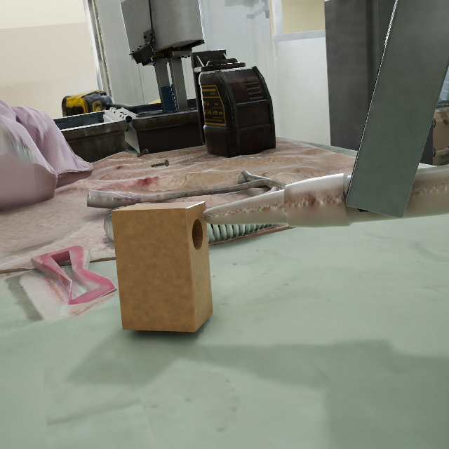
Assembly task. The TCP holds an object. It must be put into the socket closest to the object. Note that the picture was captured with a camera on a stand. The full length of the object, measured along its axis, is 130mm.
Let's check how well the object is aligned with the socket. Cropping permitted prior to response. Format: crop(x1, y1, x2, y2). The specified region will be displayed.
crop(170, 150, 300, 280)
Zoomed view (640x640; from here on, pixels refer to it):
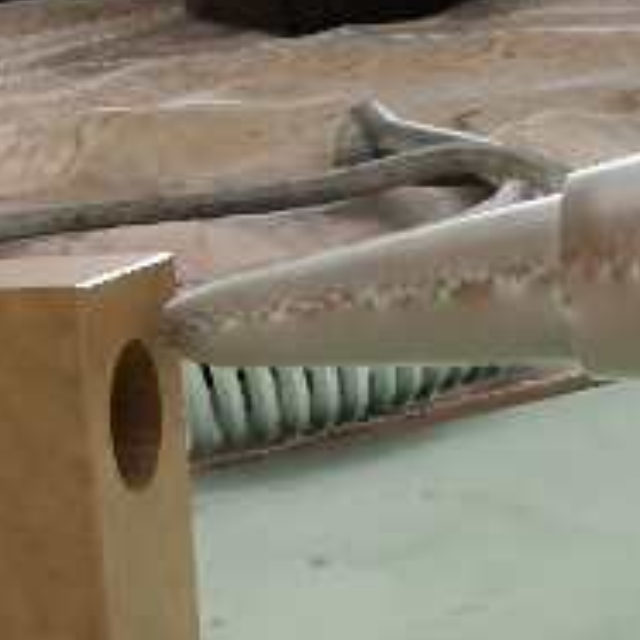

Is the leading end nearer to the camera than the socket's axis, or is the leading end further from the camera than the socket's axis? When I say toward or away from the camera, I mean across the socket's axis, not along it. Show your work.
Leading end at (174, 330), socket at (136, 416)
Gap along the axis ≈ 1.5 mm
Pushed straight in, it lands at (157, 330)
Its miss has a component of 23.2 px further from the camera
Scale that way ≈ 3.78 px/mm
Offset = 23.2 / 3.78 = 6.1 mm
=> further

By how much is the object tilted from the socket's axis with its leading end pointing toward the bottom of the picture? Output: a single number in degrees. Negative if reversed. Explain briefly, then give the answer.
Leading end at (174, 330)
30 mm back along its center line: (519, 283)
If it were straight, that would be at (526, 318)
The difference has a component of 35.0 px toward the top of the picture
At about 12.43 px/mm, that's 35.0 / 12.43 = 2.8 mm
Its back end leans asin(2.8 / 30) = 5° that way, so its leading end points toward the bottom of the picture
=> 5

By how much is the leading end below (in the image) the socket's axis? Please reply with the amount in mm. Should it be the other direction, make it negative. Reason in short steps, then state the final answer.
Leading end at (174, 330), socket at (136, 416)
Gap along the axis ≈ 1.5 mm
Pushed straight in, it lands at (157, 330)
Its miss has a component of 85.5 px toward the top of the picture
Scale that way ≈ 12.06 px/mm
Offset = 85.5 / 12.06 = 7.1 mm
=> -7.1

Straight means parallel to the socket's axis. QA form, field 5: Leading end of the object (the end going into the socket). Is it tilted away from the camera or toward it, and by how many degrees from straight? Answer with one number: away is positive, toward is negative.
3°

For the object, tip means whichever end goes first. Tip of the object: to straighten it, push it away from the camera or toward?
Toward

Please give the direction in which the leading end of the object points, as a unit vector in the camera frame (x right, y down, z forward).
[-0.94, 0.12, 0.32]

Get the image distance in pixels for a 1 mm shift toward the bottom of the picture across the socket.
12.2
